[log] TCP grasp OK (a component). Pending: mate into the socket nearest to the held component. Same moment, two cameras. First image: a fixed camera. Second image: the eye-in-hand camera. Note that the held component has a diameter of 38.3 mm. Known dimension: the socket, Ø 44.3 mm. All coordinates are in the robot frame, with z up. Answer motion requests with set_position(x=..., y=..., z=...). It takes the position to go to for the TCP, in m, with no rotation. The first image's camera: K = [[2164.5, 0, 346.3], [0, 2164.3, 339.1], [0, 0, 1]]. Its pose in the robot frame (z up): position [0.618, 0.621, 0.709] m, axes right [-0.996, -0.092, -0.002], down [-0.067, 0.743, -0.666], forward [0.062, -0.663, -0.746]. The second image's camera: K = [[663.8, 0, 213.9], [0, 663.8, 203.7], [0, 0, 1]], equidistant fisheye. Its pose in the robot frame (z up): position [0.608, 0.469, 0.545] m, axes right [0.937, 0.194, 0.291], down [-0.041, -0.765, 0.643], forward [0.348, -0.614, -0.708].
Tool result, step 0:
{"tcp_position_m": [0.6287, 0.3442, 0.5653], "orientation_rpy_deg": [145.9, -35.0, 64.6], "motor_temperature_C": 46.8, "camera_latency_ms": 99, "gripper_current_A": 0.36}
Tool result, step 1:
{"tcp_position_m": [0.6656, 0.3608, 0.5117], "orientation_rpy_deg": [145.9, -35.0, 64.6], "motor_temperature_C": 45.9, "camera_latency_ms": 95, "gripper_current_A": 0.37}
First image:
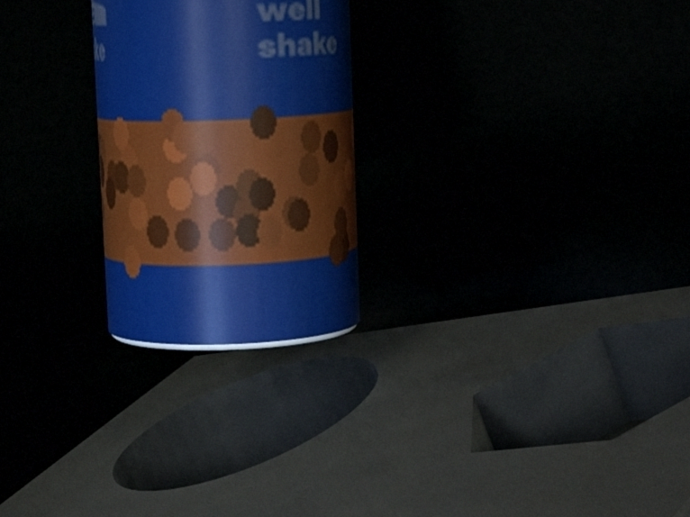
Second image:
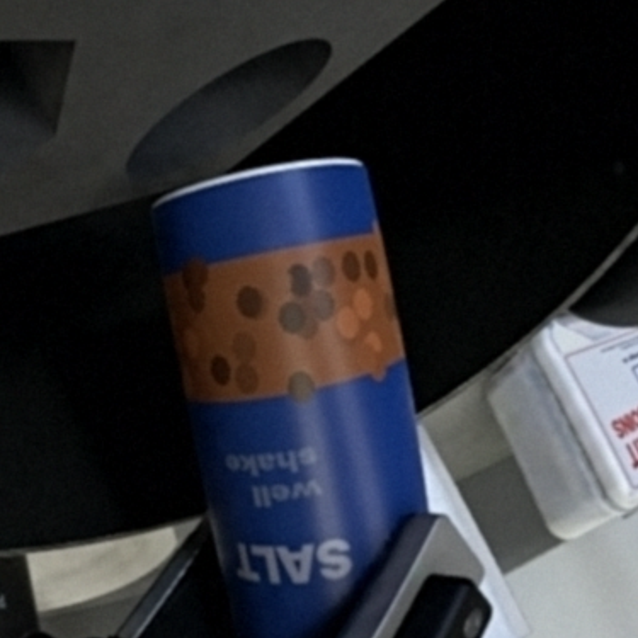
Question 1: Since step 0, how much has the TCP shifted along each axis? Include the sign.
[0.0369, 0.0166, -0.0536]
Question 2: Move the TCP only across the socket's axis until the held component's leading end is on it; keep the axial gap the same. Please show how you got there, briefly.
Now at [0.6656, 0.3608, 0.5117]
Move by [0.0039, 0.0000, -0.0019]
x: 0.6656 + 0.0039 = 0.6695
y: 0.3608 + 0.0000 = 0.3608
z: 0.5117 - 0.0019 = 0.5098
Answer: set_position(x=0.6695, y=0.3608, z=0.5098)
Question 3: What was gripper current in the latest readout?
0.37 A
